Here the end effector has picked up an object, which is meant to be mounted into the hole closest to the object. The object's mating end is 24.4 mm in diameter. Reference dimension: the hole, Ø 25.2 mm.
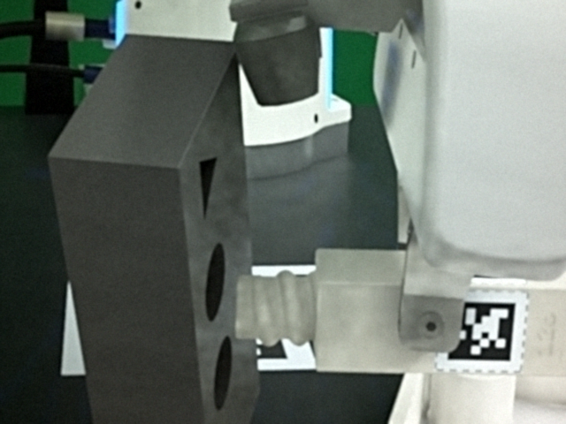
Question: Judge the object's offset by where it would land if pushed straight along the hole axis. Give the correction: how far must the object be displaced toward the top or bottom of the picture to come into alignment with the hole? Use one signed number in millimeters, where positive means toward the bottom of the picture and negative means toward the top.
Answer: -7 mm

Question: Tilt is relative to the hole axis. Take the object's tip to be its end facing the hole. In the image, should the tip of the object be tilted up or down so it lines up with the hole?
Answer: up

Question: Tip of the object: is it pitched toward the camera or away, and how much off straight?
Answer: Toward, 11°

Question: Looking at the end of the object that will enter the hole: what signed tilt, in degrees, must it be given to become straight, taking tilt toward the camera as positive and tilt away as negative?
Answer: -11°

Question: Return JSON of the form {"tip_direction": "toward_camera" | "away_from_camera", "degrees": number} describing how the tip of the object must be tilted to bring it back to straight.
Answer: {"tip_direction": "away_from_camera", "degrees": 11}

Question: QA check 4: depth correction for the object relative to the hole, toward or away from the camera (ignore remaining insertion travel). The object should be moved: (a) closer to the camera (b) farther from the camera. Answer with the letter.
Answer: a
